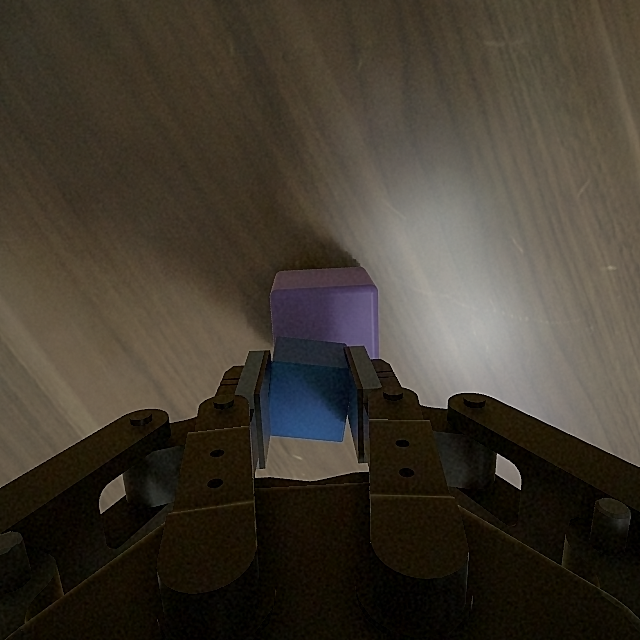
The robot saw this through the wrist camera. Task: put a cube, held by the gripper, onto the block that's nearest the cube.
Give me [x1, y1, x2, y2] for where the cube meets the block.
[160, 250, 450, 540]
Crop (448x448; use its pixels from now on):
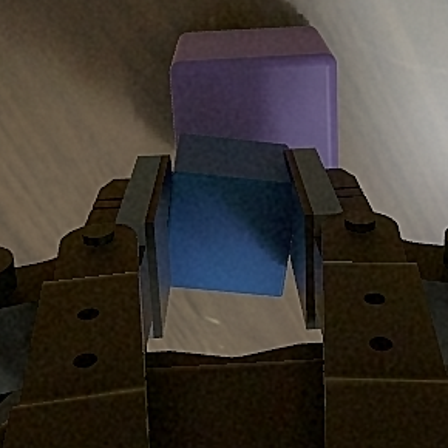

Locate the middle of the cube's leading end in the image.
[227, 188]

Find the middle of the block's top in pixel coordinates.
[256, 140]

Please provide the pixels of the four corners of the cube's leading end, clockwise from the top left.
[179, 131], [288, 143], [273, 243], [167, 232]

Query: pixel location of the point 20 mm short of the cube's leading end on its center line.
[228, 226]

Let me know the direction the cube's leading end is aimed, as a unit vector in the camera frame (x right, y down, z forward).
[-0.04, -0.28, 0.96]

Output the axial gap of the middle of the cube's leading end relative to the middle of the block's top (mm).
17.2 mm

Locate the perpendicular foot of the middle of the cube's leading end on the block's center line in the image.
[260, 165]

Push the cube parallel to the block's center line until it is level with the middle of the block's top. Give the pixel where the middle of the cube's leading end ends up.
[227, 161]

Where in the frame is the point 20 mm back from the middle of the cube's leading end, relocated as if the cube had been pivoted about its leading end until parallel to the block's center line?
[227, 227]

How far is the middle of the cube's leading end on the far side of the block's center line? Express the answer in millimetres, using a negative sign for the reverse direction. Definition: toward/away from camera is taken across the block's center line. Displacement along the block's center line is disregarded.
5.3

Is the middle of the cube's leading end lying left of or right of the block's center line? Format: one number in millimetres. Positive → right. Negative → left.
-7.8

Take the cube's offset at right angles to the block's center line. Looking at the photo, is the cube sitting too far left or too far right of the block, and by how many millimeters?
Too far left, 7.8 mm

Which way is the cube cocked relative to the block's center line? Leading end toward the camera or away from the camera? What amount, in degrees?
Away, 1°

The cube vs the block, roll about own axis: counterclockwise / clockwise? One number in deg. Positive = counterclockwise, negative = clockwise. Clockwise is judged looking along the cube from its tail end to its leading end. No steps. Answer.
-10

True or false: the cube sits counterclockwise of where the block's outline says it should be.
False.
